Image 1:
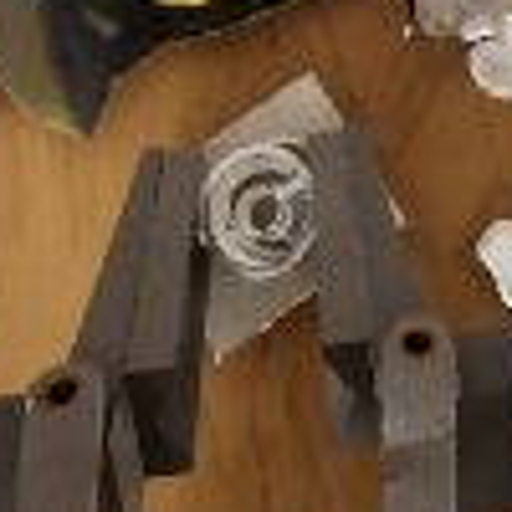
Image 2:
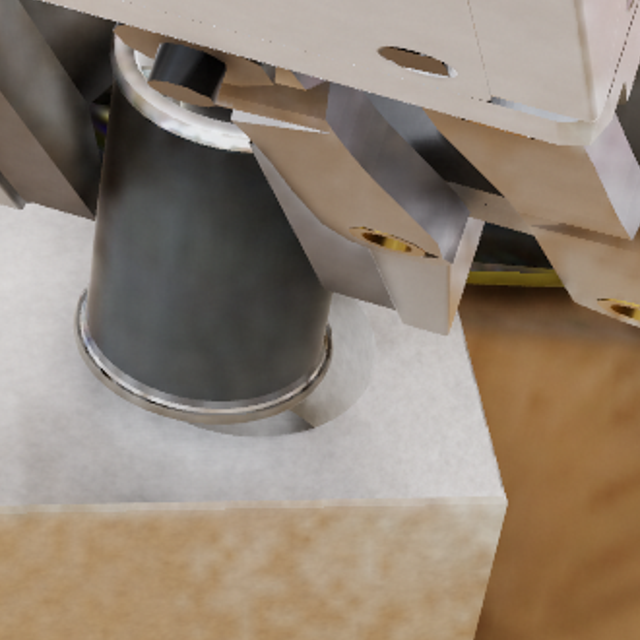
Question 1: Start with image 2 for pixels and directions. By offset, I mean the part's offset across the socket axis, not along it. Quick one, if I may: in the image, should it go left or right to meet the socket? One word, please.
right
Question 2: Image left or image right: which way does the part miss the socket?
Image left
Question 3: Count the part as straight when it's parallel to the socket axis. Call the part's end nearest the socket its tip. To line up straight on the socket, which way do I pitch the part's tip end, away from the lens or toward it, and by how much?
Away from the lens, 3°
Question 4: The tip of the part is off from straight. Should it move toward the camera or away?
away
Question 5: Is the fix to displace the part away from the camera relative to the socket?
Yes
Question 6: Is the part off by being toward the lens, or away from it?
Toward the lens, 3.1 mm.
